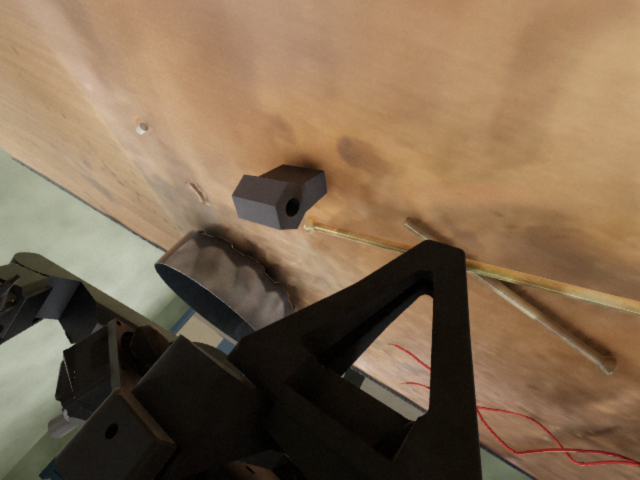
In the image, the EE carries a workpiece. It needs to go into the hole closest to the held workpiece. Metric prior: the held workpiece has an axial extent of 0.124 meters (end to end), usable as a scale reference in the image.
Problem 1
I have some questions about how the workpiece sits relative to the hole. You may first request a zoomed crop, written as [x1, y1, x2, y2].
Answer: [250, 140, 380, 270]
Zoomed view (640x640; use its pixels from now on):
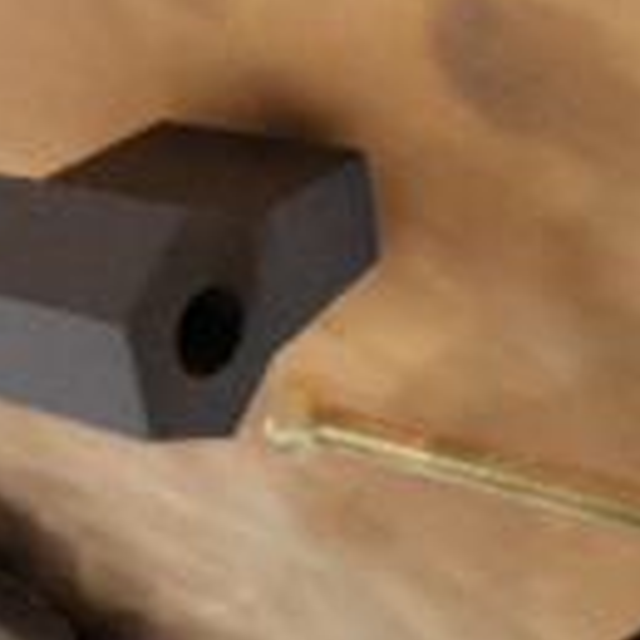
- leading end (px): [288, 414]
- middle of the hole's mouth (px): [211, 330]
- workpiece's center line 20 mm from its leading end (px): [478, 463]
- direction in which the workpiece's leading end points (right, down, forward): [-0.84, -0.24, 0.49]
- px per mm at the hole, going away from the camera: 6.6
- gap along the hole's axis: 0.94 cm
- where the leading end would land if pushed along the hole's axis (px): [210, 394]

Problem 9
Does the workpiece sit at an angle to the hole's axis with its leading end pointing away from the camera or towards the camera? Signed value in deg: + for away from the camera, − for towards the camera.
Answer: -3

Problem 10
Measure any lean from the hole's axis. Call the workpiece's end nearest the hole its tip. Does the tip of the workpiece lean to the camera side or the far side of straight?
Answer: It leans to the camera side, by 3°.

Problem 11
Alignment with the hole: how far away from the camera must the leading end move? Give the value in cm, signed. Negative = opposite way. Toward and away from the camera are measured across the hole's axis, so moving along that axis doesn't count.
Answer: -0.22

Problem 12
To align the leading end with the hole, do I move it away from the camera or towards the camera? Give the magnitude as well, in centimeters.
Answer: 0.22 cm towards

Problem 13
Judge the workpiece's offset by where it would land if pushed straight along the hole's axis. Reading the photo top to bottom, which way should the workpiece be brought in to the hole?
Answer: Toward the top

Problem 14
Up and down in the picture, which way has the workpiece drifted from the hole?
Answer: Down
